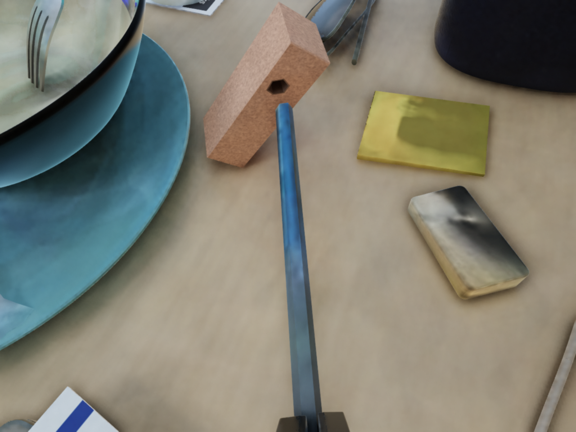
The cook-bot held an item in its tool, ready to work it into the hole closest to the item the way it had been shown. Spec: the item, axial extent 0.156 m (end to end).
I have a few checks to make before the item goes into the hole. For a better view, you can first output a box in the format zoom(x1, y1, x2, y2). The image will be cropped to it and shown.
zoom(240, 60, 340, 160)
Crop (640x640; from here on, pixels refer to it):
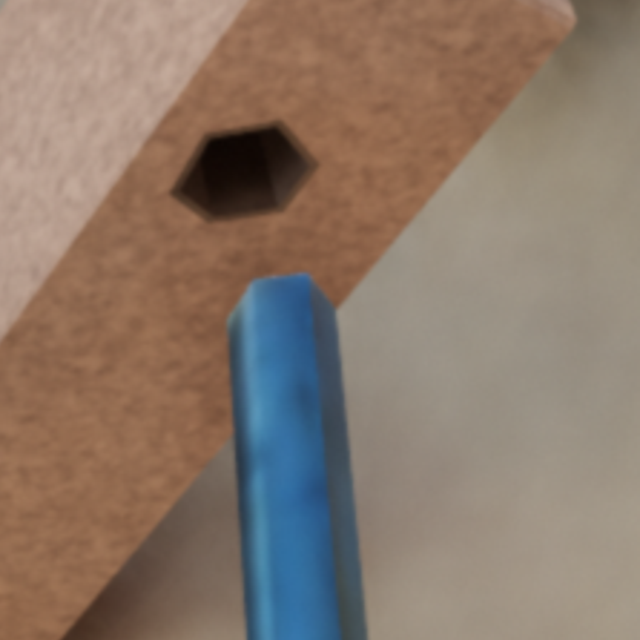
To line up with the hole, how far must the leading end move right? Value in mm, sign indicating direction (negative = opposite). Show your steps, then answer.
Leading end at (281, 304), hole at (245, 172)
Gap along the axis ≈ 14.9 mm
Pushed straight in, it lands at (246, 163)
Its miss has a component of 2.9 px right
Scale that way ≈ 13.62 px/mm
Offset = 2.9 / 13.62 = 0.2 mm
Final answer: -0.2
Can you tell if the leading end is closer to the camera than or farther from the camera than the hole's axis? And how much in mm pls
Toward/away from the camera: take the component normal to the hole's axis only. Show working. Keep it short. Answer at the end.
Leading end at (281, 304), hole at (245, 172)
Gap along the axis ≈ 14.9 mm
Pushed straight in, it lands at (246, 163)
Its miss has a component of 8.4 px closer to the camera
Scale that way ≈ 10.83 px/mm
Offset = 8.4 / 10.83 = 0.8 mm
Final answer: closer, 0.8 mm
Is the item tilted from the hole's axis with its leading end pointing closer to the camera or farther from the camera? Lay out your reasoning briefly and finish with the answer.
Leading end at (281, 304)
20 mm back along its center line: (297, 508)
If it were straight, that would be at (333, 513)
The difference has a component of 12.3 px closer to the camera
At about 10.27 px/mm, that's 12.3 / 10.27 = 1.2 mm
Its rear end leans asin(1.2 / 20) = 3° that way, so its leading end points farther from the camera
Final answer: farther
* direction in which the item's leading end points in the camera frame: [-0.06, -0.83, 0.56]
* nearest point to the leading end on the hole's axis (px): (280, 313)
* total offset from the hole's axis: 0.8 mm
